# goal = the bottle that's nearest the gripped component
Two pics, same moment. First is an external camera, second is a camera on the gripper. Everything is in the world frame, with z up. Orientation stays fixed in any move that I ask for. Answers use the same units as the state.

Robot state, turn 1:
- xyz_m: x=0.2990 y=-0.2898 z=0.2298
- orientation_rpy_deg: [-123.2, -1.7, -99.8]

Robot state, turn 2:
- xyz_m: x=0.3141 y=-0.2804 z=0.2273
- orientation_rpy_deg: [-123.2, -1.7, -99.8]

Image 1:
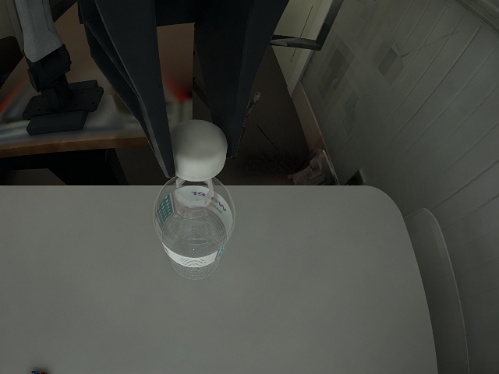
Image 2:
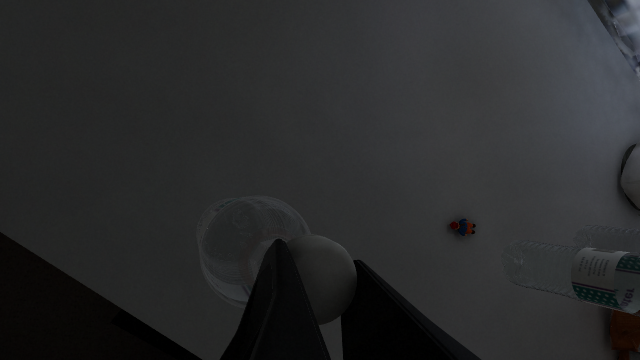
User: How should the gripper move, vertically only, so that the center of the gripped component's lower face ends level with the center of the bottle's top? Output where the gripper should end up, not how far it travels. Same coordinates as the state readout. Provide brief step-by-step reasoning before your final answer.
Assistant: Now at x=0.3141 y=-0.2804 z=0.2273
Move by x=0.0000 y=0.0000 z=-0.0331
x: 0.3141 + 0.0000 = 0.3141
y: -0.2804 + 0.0000 = -0.2804
z: 0.2273 - 0.0331 = 0.1942
Answer: x=0.3141 y=-0.2804 z=0.1942

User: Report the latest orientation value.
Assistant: [-123.2, -1.7, -99.8]

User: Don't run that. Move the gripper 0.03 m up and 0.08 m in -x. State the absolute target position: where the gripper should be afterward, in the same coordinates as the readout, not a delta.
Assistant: x=0.2341 y=-0.2804 z=0.2573
